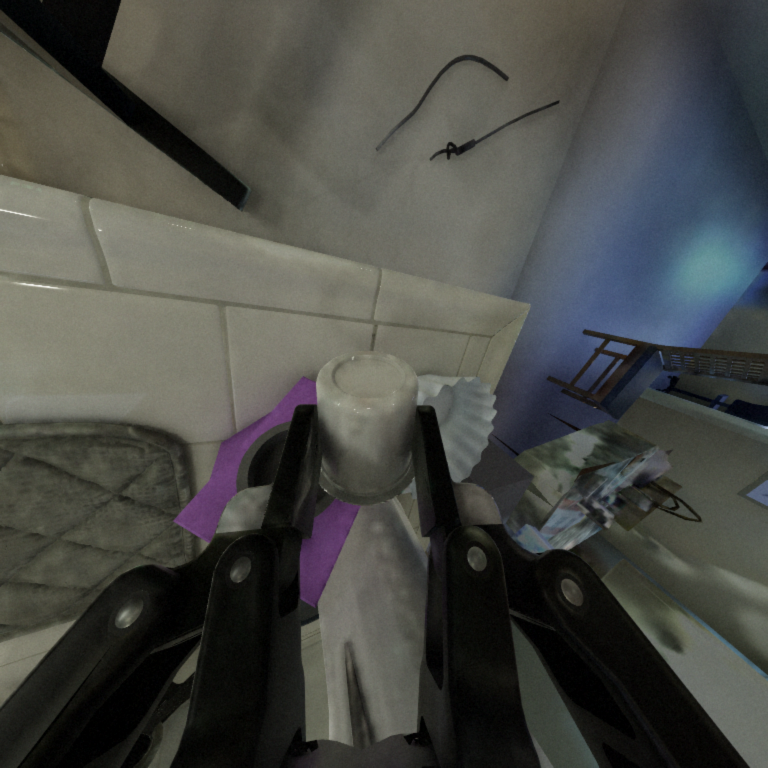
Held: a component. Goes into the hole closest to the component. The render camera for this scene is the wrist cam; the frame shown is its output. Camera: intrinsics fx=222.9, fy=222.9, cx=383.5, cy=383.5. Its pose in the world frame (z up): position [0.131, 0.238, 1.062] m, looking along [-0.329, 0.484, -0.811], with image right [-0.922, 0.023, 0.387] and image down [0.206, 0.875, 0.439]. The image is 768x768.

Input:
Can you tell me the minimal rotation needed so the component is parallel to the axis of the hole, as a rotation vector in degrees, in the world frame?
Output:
[-16, 1, 1]
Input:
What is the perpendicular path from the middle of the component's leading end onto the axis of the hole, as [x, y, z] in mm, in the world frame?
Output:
[35.8, -7.4, -14.9]
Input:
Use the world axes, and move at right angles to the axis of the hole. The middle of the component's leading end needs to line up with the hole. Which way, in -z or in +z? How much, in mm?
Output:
-z, 15 mm
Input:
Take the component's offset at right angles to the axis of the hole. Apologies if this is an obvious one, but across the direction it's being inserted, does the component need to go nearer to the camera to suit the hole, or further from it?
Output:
further
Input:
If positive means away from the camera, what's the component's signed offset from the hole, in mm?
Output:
-14 mm
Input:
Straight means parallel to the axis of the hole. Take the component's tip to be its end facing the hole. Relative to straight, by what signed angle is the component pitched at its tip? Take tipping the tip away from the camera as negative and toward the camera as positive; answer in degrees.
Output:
+16°
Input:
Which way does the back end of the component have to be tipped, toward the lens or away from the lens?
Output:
Toward the lens
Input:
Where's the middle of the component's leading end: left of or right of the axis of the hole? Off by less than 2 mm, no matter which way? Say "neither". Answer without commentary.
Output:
right
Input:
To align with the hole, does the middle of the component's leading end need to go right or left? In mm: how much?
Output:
left, 37 mm
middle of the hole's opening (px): [294, 466]
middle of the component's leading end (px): [366, 451]
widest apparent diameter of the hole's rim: 97 px
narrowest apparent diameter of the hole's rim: 80 px
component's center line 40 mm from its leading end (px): [368, 384]
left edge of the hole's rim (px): [247, 478]
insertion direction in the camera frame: [-0.15, 0.59, 0.79]
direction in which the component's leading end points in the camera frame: [-0.07, 0.78, 0.62]
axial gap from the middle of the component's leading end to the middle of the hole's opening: 39 mm
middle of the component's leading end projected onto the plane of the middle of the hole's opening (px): [360, 473]
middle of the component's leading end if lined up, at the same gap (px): [280, 441]
